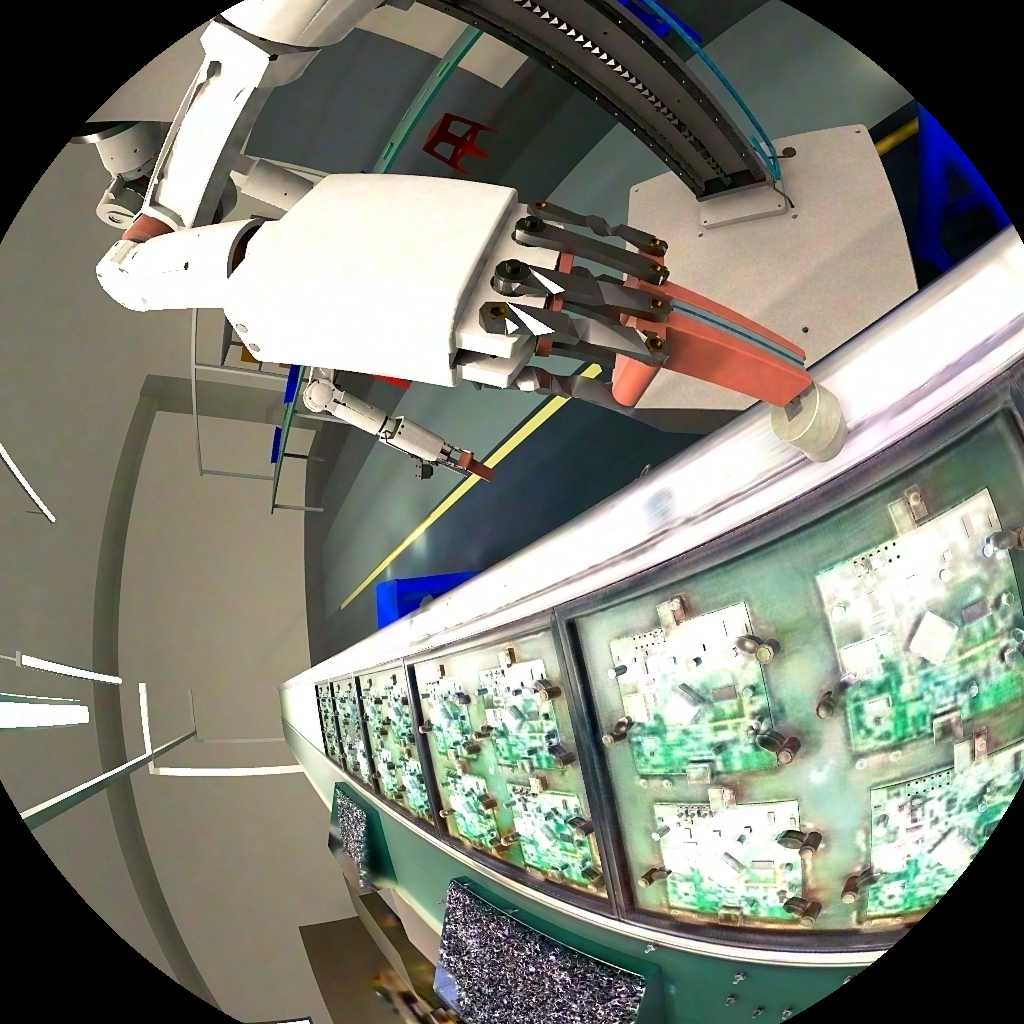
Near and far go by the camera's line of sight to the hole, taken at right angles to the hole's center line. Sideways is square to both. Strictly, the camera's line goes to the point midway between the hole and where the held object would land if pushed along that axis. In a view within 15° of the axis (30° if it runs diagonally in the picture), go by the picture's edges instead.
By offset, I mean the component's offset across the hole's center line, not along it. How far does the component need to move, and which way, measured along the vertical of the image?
5.1 mm toward the bottom
